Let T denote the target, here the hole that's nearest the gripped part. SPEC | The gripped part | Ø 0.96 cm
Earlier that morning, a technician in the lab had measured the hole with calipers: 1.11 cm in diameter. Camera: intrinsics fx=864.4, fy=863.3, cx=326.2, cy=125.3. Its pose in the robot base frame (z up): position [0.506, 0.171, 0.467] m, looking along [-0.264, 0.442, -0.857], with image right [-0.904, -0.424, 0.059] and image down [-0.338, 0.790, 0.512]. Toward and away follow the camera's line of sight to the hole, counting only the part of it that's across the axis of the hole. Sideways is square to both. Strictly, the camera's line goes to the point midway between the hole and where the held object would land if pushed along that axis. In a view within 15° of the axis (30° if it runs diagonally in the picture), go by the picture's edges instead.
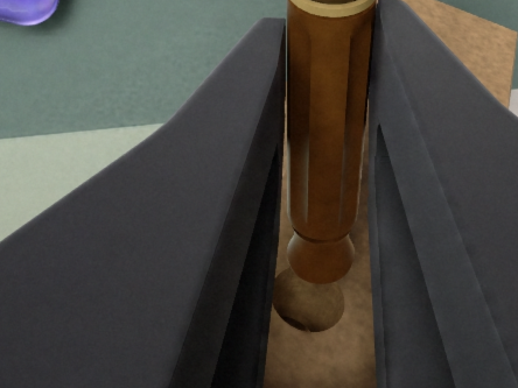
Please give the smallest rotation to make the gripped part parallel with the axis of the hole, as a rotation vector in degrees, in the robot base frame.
[0, -4, -14]
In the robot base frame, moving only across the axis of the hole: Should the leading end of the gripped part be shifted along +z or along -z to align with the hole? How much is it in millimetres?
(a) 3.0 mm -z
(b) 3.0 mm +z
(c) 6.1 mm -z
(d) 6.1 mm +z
b
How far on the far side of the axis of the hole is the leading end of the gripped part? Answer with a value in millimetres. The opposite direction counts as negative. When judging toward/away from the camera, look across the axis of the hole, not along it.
3.0
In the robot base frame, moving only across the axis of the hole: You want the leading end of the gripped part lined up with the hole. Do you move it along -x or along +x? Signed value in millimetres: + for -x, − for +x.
0.0
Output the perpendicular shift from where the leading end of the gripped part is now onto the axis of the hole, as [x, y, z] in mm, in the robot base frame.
[0.0, 0.9, 3.0]
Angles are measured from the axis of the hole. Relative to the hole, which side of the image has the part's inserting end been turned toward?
Right
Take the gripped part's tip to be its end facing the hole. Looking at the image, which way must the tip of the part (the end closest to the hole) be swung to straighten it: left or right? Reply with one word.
left
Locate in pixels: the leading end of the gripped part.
x=320, y=258
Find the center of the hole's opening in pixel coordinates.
x=308, y=297
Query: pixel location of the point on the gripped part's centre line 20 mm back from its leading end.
x=324, y=164
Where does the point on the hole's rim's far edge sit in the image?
x=321, y=270
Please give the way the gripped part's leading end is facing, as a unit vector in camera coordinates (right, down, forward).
[-0.03, 0.70, 0.71]
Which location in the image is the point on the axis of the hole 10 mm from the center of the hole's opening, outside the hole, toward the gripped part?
x=327, y=259
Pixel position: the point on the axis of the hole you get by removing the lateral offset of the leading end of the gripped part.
x=318, y=276
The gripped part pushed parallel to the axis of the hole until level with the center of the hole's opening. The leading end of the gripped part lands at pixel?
x=309, y=280
